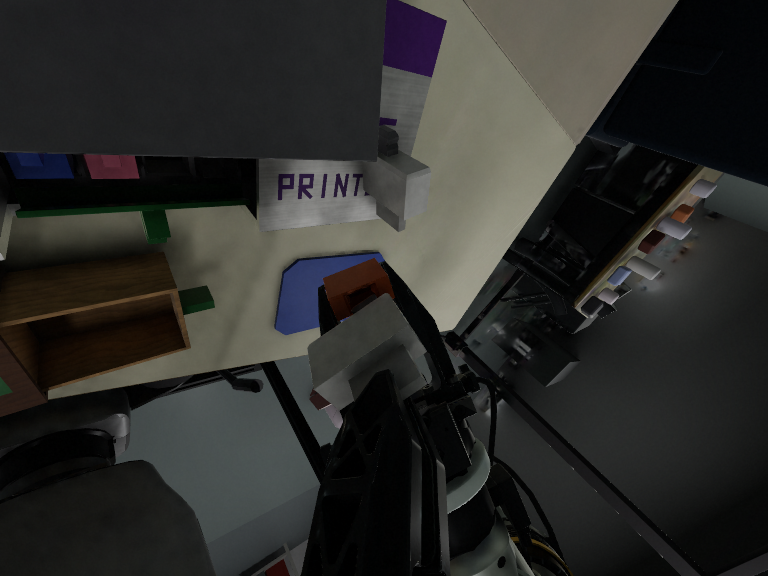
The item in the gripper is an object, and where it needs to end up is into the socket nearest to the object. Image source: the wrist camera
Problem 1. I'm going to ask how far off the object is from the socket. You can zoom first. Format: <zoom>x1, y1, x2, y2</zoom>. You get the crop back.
<zoom>310, 240, 430, 360</zoom>
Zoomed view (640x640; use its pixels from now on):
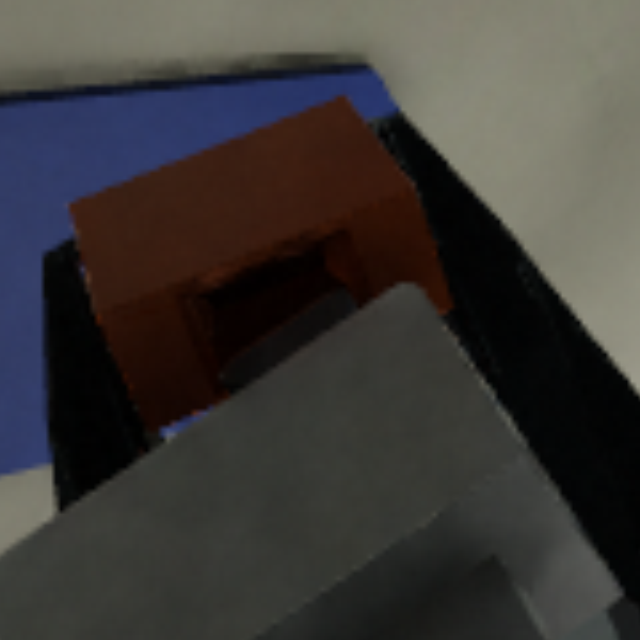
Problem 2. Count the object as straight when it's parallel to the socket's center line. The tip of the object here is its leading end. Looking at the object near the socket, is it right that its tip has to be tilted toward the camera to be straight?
No
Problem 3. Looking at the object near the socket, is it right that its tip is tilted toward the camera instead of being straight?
Yes
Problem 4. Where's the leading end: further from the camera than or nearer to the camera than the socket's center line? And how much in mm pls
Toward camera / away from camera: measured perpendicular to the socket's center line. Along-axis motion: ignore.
further, 2 mm
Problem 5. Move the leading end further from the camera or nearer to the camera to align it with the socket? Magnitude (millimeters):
nearer, 2 mm
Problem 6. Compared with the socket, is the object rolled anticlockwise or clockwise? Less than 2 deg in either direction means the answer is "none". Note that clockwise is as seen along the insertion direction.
anticlockwise
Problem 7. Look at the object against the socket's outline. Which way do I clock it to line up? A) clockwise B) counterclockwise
A
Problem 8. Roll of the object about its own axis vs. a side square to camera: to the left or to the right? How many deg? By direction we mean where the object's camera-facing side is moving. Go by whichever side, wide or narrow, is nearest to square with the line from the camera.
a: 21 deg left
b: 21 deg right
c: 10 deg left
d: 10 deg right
c
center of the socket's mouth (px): [281, 312]
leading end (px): [294, 341]
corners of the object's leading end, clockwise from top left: [221, 356], [331, 281], [365, 327], [257, 400]
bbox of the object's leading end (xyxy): [221, 281, 365, 400]
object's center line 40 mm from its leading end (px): [429, 617]
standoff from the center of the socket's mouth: 2 mm
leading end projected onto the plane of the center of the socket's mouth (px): [289, 332]
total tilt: 7 deg
